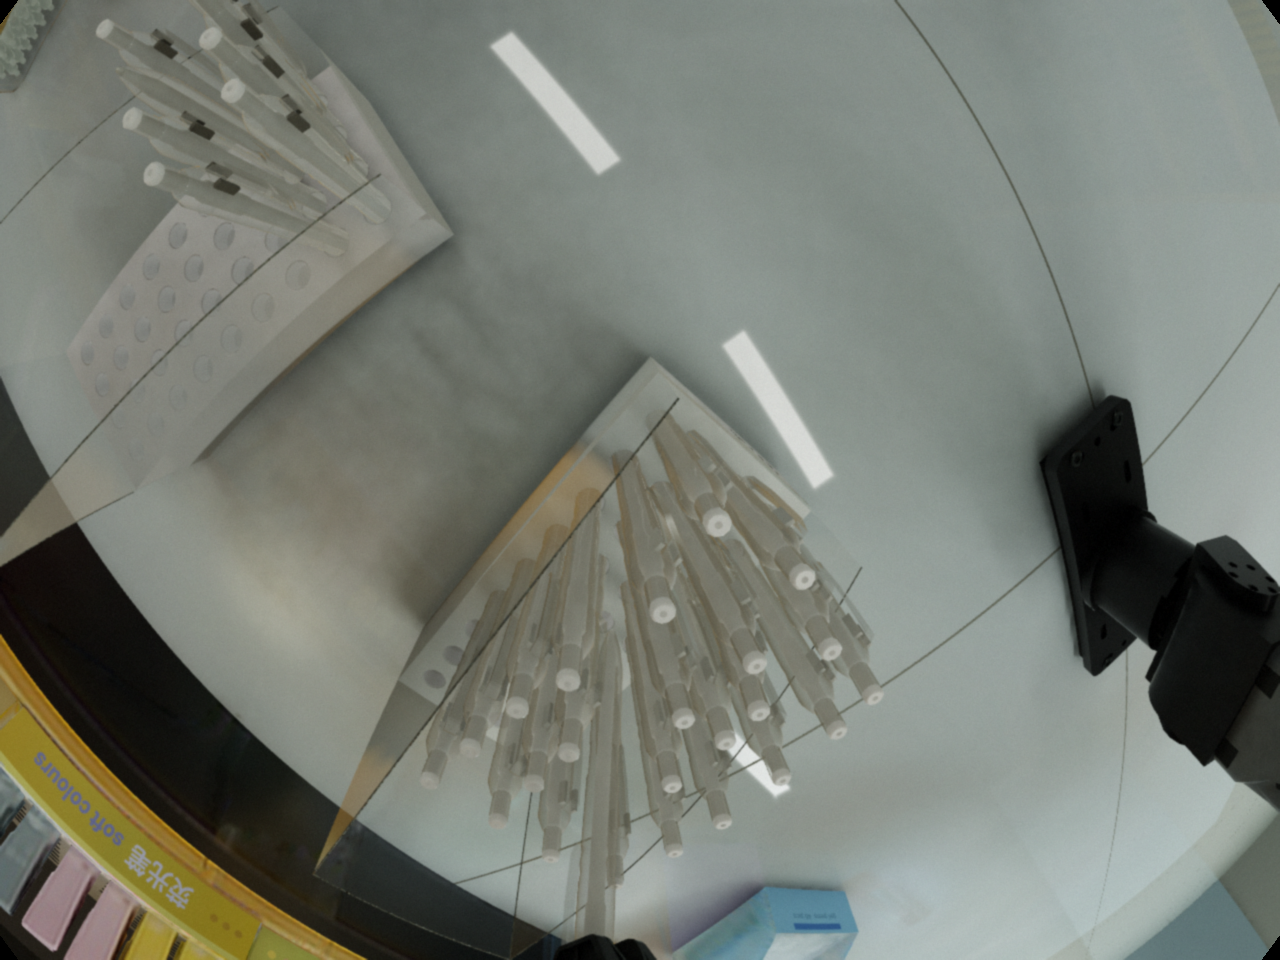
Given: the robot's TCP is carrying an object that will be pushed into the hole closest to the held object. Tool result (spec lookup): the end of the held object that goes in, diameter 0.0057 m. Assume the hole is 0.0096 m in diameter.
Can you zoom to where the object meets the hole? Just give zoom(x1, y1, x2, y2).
zoom(560, 580, 700, 720)
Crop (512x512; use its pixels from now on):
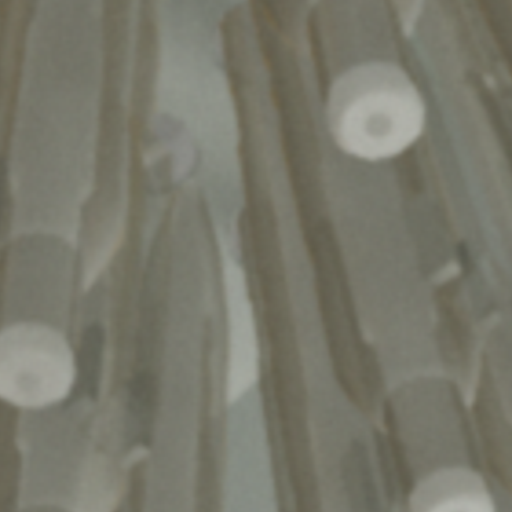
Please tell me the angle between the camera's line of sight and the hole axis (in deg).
34°
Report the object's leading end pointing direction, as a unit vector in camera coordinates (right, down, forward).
[0.01, -0.47, 0.88]
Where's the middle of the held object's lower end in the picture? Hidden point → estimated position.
x=189, y=180
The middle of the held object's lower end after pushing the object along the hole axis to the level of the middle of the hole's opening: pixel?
x=189, y=120
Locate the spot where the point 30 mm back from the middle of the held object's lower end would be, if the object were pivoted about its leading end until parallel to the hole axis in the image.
x=190, y=375
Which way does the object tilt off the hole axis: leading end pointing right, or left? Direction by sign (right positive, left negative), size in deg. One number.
3
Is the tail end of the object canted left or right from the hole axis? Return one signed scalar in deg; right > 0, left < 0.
-3
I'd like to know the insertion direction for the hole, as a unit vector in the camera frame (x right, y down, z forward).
[-0.05, -0.32, 0.95]
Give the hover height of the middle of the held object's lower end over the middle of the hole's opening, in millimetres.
11.0 mm
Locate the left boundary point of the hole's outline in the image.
x=103, y=153
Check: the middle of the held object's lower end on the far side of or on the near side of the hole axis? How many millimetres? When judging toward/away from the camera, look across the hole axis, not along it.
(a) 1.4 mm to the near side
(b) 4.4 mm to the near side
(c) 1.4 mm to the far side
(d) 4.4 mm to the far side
b
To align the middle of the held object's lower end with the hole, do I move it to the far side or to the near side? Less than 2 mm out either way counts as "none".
Far side
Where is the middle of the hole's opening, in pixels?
x=150, y=154
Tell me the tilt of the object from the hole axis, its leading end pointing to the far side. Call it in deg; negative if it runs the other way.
-9
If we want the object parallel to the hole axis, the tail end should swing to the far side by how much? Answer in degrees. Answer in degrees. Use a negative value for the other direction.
-9
